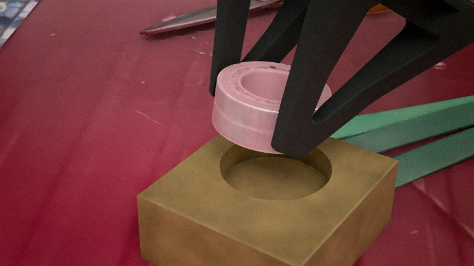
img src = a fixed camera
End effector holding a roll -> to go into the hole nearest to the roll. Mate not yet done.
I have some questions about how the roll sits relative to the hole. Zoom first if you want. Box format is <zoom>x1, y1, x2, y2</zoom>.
<zoom>190, 30, 400, 240</zoom>
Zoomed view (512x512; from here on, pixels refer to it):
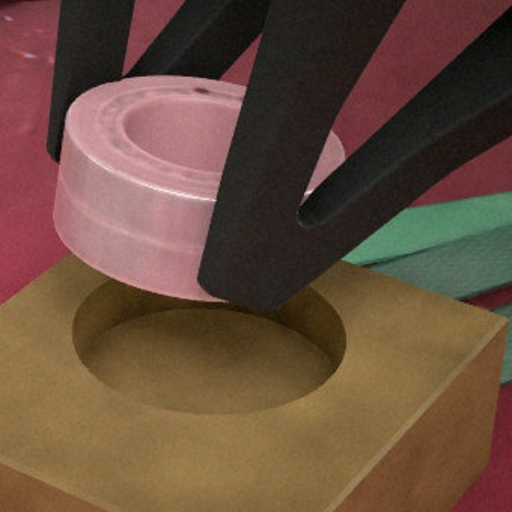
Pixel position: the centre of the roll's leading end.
(189, 232)
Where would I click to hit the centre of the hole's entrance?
(208, 332)
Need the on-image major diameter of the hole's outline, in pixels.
275 px
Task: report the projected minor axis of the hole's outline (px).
155 px
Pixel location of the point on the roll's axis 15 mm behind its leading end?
(204, 143)
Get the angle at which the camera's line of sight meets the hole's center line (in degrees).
55°
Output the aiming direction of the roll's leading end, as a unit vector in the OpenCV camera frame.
[-0.13, 0.87, 0.48]
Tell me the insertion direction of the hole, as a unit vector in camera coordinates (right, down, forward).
[-0.01, 0.85, 0.53]
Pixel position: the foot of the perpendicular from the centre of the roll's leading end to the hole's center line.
(213, 237)
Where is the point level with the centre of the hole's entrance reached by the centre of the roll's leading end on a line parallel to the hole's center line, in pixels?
(185, 326)
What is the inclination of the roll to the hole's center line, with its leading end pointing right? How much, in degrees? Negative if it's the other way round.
-7
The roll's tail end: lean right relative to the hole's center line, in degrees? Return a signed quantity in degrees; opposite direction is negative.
+7
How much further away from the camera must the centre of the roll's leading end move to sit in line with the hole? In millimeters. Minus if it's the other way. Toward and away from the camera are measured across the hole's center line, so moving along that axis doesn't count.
-1.2
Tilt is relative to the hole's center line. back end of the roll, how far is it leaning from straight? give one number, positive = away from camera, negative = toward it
+4°
